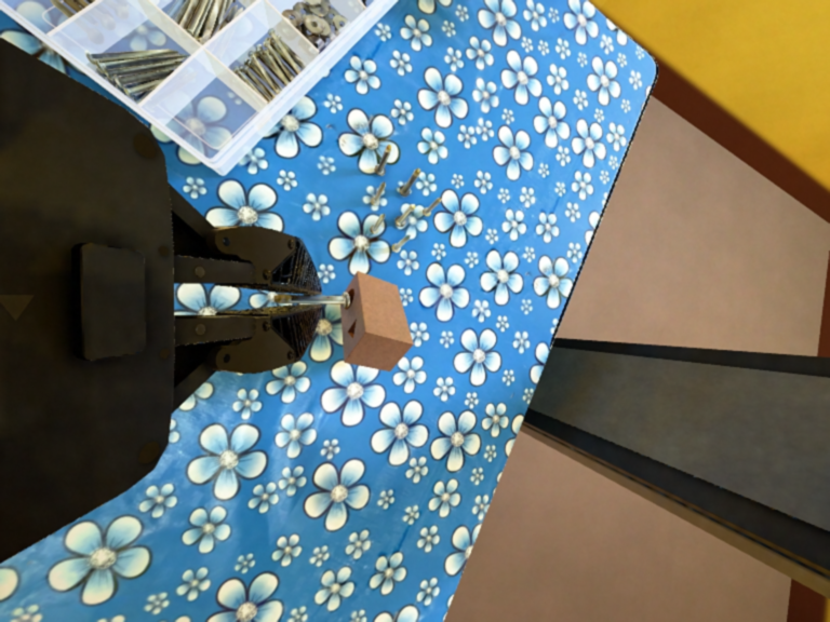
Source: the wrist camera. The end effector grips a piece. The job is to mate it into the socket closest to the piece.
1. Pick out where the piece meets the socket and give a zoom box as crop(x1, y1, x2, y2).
crop(270, 250, 380, 360)
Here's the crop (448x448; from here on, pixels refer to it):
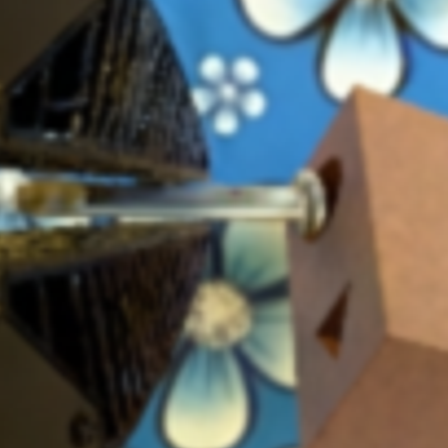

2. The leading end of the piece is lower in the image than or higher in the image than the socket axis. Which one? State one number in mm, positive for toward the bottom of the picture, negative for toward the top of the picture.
1.0

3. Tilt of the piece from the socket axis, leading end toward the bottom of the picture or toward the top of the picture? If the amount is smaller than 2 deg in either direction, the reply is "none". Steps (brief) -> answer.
Leading end at (318, 204)
30 mm back along its center line: (139, 200)
If it were straight, that would be at (145, 150)
The difference has a component of 50.3 px toward the bottom of the picture
At about 6.31 px/mm, that's 50.3 / 6.31 = 8.0 mm
Its rear end leans asin(8.0 / 30) = 15° that way, so its leading end points toward the top of the picture
Answer: up

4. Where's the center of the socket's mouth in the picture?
(321, 199)

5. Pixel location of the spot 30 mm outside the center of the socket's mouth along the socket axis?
(156, 146)

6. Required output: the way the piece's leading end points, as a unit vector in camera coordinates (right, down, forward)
[0.83, 0.00, 0.55]

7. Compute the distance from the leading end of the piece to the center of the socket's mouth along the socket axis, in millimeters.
3.0 mm

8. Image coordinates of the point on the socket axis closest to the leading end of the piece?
(305, 194)

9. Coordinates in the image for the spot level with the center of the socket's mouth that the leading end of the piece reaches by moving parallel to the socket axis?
(334, 209)
